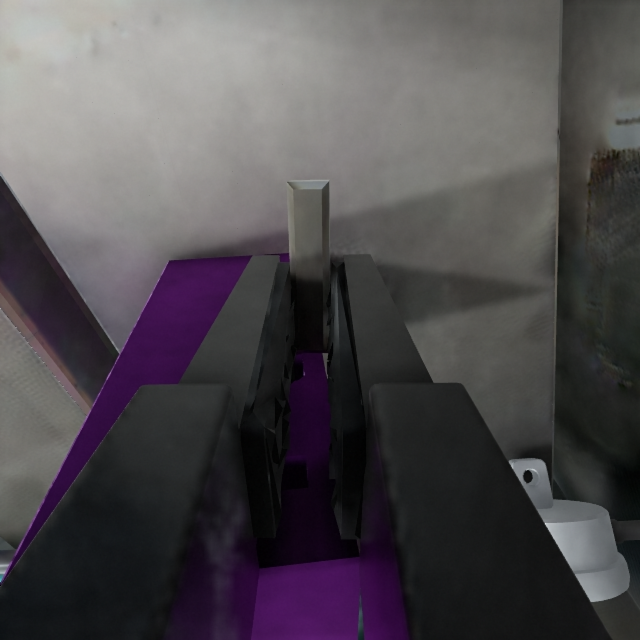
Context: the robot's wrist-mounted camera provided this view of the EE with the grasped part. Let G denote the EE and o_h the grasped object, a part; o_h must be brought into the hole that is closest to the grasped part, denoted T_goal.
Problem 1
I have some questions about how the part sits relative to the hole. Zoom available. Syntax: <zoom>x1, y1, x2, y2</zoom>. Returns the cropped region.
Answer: <zoom>180, 150, 480, 450</zoom>
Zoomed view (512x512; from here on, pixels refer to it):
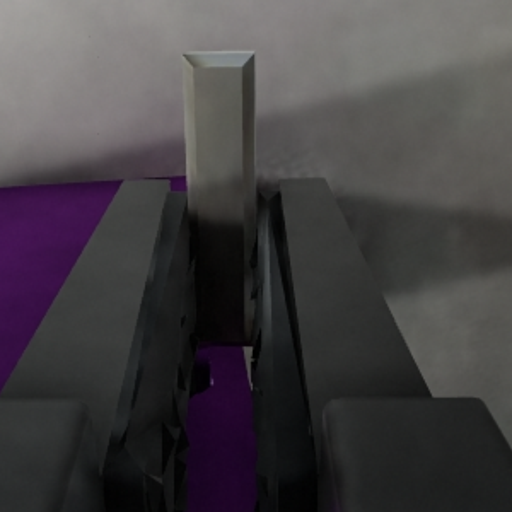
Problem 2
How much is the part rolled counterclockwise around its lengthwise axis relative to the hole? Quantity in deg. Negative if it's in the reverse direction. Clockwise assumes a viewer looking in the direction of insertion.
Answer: -8
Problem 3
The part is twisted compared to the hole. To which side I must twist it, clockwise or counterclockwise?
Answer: Counterclockwise
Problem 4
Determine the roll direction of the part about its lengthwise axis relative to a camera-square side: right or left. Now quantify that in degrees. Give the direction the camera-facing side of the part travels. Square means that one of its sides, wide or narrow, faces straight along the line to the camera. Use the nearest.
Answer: Left, 4°
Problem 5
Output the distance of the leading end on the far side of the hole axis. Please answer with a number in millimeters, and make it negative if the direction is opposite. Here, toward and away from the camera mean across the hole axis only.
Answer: -4.2
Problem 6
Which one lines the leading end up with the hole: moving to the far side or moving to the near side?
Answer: Far side
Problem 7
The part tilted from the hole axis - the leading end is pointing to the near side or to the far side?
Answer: Near side
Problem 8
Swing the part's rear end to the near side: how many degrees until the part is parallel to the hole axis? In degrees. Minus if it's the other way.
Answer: 10
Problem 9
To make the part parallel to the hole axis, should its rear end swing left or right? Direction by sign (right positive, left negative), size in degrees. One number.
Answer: -1
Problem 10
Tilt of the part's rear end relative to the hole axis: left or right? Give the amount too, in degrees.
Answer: Right, 1°
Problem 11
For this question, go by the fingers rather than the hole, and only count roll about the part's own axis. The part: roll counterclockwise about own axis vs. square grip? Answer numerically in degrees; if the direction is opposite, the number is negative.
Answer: -2
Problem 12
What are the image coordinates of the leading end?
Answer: (225, 337)
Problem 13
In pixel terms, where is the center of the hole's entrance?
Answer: (175, 372)
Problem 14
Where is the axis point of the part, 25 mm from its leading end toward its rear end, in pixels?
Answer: (220, 73)
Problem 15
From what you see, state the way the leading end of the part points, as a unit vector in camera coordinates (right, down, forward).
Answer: [0.01, 0.93, 0.35]
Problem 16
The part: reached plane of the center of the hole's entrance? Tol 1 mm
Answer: No
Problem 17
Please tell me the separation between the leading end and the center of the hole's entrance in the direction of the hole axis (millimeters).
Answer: 7.0 mm
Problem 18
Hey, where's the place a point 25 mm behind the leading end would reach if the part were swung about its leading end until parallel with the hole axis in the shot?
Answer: (215, 82)
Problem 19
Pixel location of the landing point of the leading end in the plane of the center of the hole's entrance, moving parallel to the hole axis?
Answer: (228, 393)
